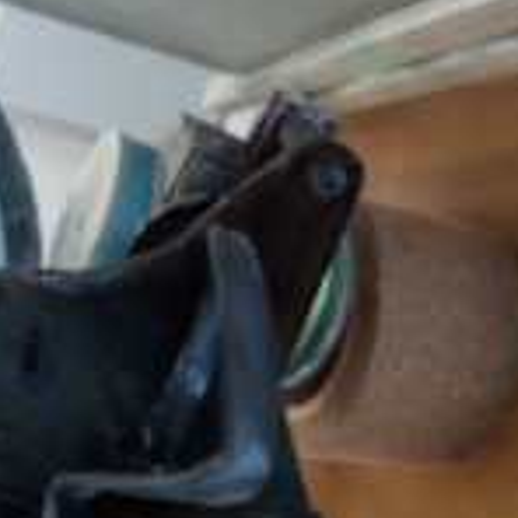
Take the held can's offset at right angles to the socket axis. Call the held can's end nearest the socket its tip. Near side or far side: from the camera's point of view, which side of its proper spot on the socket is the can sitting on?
Near side
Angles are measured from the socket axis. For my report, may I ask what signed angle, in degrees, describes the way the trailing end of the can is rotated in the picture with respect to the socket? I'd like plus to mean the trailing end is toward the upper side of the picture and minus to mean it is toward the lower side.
+5°
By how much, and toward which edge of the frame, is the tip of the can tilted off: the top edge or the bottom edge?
5° toward the bottom edge
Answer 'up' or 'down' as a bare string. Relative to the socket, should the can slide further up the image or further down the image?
down
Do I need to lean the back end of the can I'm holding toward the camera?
No.
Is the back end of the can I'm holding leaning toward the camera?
Yes.
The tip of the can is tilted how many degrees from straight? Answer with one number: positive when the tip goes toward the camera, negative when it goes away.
-3°
